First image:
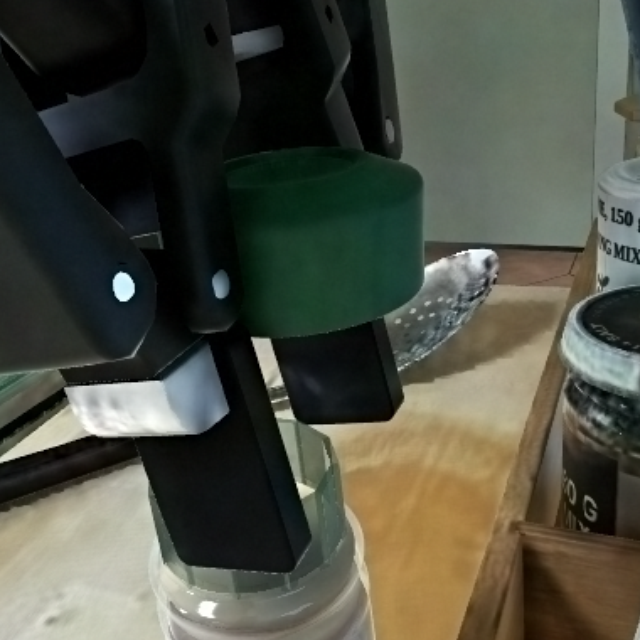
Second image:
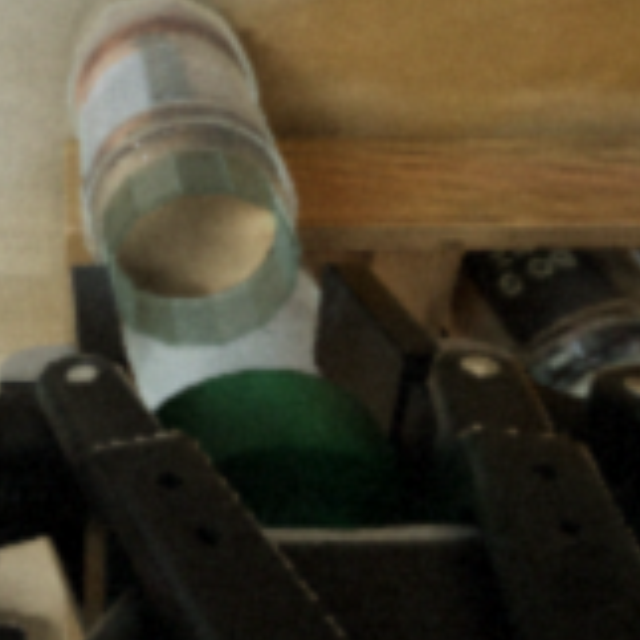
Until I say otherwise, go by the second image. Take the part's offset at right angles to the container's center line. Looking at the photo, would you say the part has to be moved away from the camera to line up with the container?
No
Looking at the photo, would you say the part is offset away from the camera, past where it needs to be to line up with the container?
Yes
